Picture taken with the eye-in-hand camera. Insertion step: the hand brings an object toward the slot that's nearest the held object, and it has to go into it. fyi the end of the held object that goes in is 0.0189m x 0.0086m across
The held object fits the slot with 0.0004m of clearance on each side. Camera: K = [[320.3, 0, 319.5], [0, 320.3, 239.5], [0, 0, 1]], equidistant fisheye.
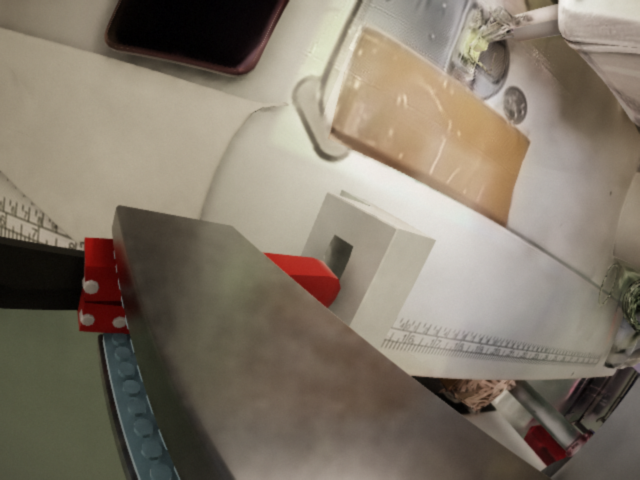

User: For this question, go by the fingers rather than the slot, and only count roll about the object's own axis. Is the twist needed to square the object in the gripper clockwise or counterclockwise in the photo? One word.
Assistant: counterclockwise
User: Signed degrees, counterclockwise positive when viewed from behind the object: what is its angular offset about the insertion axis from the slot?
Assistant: -12
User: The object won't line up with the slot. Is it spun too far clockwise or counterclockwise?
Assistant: It's spun 12° too far clockwise.
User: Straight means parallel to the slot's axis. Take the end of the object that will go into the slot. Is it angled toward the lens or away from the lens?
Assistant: Away from the lens
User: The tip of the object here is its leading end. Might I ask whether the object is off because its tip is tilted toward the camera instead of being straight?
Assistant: No
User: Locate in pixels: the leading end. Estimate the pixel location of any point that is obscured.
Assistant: (326, 292)
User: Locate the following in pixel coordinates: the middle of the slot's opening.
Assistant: (330, 269)
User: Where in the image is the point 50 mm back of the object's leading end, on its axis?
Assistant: (162, 290)
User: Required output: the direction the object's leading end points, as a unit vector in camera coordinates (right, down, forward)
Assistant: [0.67, 0.11, 0.73]
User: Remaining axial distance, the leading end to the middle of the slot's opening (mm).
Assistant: 1.3 mm
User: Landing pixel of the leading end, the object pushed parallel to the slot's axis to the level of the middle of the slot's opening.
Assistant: (329, 292)
